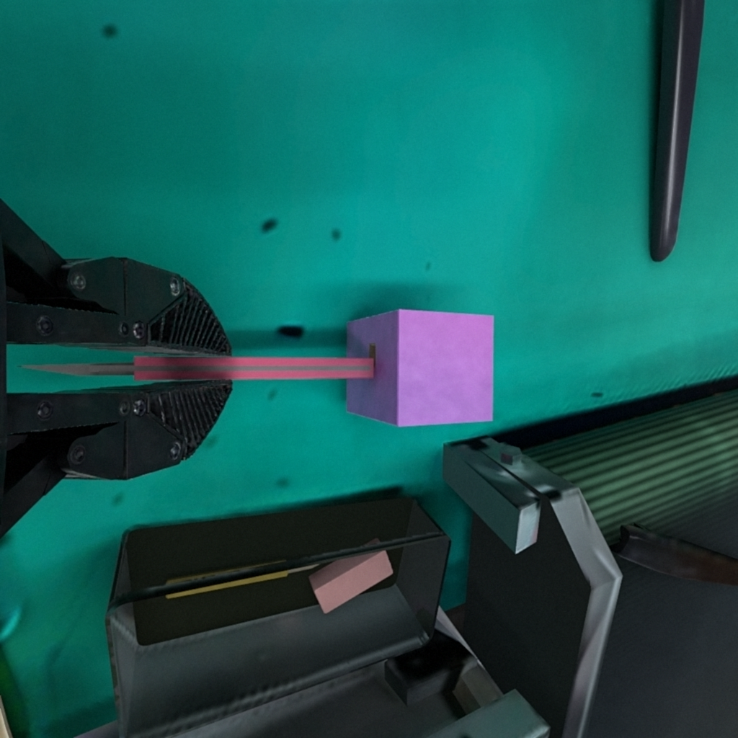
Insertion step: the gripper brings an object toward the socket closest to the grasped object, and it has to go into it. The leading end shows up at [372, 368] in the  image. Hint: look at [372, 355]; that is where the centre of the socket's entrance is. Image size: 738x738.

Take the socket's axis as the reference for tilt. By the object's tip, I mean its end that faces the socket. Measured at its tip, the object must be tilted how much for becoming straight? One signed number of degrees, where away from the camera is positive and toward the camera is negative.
+3.1°

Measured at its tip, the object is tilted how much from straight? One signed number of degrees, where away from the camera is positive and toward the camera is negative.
-3.1°

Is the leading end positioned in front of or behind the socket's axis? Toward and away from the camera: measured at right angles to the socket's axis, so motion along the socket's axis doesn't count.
in front

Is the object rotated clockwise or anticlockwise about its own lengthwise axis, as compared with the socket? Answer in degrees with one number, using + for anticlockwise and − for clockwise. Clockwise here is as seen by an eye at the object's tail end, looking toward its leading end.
-0.7
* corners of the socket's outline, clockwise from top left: [369, 345], [375, 344], [375, 366], [369, 366]
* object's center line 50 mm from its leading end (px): [275, 368]
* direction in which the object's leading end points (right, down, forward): [0.93, 0.00, 0.36]
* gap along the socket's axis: 1.3 mm
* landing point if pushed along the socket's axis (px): [374, 368]
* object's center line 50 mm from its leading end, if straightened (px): [276, 367]
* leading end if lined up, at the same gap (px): [370, 355]
